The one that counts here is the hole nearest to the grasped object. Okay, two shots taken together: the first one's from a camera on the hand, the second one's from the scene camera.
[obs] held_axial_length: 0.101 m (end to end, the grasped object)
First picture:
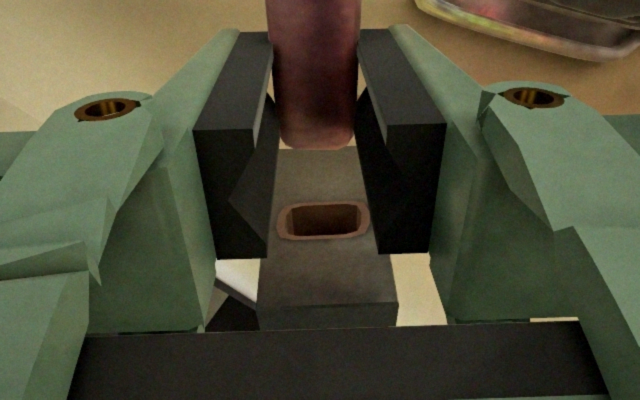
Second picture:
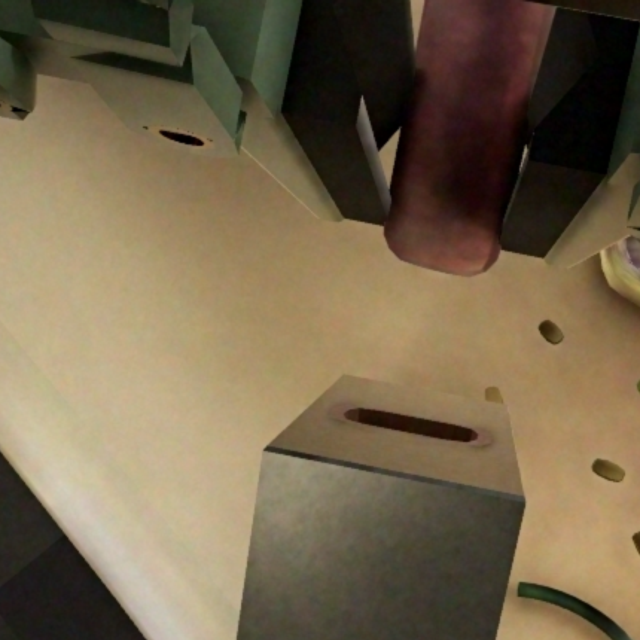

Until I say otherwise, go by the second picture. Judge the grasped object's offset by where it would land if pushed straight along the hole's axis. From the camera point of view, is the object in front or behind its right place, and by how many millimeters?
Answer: Behind, 3 mm
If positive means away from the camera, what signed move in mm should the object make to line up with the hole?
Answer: -3 mm
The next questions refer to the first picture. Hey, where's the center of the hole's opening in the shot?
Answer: (323, 219)
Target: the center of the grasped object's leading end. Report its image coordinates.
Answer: (319, 144)
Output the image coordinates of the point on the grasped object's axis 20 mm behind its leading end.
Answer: (317, 69)
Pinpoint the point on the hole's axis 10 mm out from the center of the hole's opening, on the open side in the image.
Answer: (322, 193)
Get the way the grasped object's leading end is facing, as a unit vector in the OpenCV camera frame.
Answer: [0.02, 0.72, 0.70]
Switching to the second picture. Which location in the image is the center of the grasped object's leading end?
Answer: (438, 271)
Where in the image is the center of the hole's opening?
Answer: (411, 424)
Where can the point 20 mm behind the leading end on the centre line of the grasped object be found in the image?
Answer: (465, 137)
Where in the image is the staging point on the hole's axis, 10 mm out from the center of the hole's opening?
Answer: (422, 362)
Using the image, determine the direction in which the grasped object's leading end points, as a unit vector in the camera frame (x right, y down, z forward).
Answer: [-0.18, 0.95, 0.24]
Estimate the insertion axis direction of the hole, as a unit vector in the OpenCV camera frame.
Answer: [-0.17, 0.96, 0.23]
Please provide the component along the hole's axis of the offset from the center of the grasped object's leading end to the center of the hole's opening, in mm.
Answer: 24
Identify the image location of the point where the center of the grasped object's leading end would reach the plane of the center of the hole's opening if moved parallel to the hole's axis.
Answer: (411, 420)
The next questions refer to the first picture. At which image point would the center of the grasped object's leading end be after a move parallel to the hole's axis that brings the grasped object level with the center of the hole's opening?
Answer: (322, 212)
